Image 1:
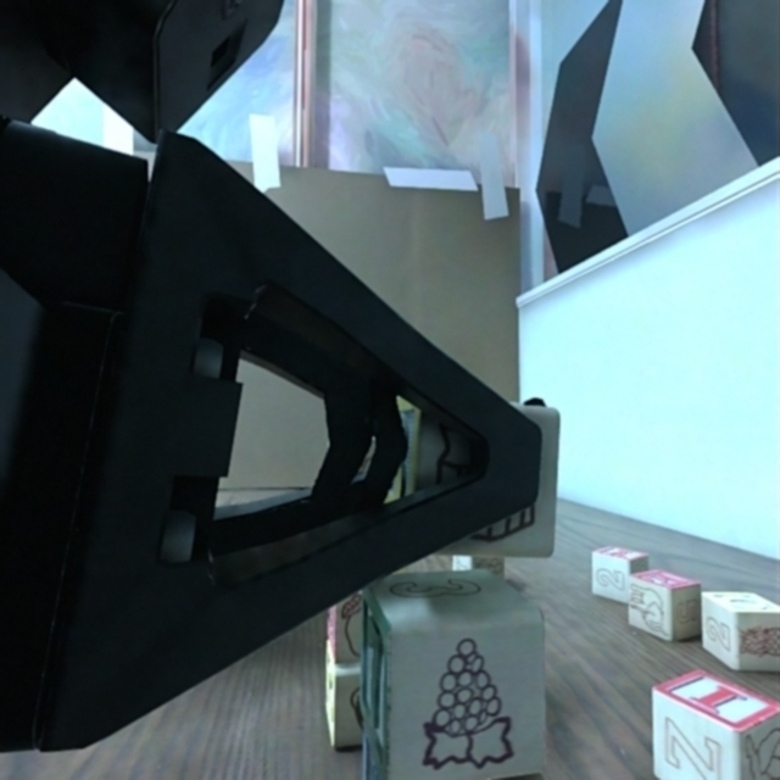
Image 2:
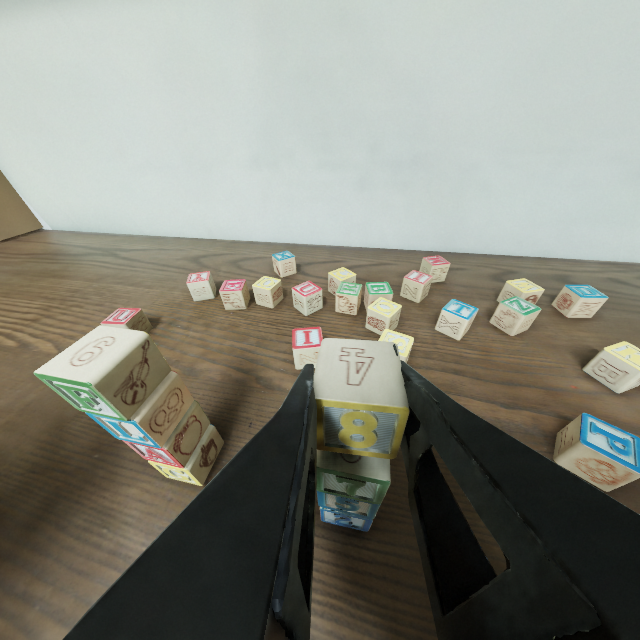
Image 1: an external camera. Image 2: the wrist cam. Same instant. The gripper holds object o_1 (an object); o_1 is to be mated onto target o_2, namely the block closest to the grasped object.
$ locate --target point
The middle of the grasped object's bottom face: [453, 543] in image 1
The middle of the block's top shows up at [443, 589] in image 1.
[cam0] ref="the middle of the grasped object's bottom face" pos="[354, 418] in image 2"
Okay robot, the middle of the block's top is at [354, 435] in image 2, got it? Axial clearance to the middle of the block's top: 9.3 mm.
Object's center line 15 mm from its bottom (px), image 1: [458, 472]
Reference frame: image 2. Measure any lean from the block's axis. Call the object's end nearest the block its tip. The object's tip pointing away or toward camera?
toward
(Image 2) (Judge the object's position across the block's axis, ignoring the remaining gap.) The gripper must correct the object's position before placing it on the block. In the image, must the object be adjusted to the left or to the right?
To the right
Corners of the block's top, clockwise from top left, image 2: [327, 398], [388, 408], [390, 482], [313, 466]
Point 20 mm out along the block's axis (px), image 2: [357, 410]
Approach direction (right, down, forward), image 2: [0.03, 0.77, 0.63]
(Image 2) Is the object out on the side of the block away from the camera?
Yes
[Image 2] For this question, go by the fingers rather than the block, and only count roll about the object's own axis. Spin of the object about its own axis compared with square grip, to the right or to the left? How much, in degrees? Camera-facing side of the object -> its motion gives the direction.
8 degrees left
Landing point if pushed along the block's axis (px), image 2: [353, 429]
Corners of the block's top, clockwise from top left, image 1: [361, 572], [484, 566], [545, 609], [387, 620]
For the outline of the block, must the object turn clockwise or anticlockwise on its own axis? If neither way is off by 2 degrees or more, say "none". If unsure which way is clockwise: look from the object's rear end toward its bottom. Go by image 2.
Clockwise
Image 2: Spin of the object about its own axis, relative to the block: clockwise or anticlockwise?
Anticlockwise
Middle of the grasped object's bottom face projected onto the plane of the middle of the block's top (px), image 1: [453, 587]
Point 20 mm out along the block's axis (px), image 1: [444, 493]
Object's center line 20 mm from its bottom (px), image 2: [357, 386]
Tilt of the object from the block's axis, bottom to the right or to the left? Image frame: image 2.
Right
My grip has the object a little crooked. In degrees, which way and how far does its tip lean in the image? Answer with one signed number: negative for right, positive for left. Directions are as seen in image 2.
-2°
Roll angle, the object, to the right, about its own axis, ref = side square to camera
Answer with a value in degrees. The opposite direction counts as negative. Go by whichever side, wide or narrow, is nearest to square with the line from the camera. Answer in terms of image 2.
+2
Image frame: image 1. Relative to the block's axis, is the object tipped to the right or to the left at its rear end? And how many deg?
4 degrees right
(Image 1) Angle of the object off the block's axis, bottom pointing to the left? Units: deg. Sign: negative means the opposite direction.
+4
